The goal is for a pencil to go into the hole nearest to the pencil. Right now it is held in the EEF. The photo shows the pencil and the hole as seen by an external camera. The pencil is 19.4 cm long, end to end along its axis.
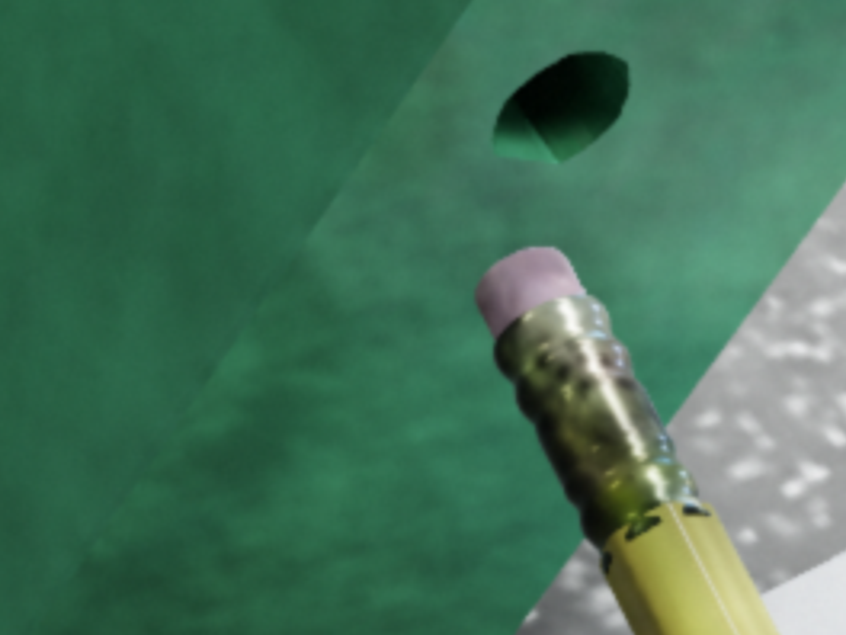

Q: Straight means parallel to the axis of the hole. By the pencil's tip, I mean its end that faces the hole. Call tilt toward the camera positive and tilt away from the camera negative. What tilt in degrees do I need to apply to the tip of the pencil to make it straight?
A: -6.6°

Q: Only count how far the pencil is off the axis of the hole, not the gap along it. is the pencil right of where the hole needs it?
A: no

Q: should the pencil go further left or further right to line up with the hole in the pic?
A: further right

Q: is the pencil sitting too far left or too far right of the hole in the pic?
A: too far left

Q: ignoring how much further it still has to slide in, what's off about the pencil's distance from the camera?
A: it's too far

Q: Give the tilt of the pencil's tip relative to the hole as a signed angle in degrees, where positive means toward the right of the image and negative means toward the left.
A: +6.5°
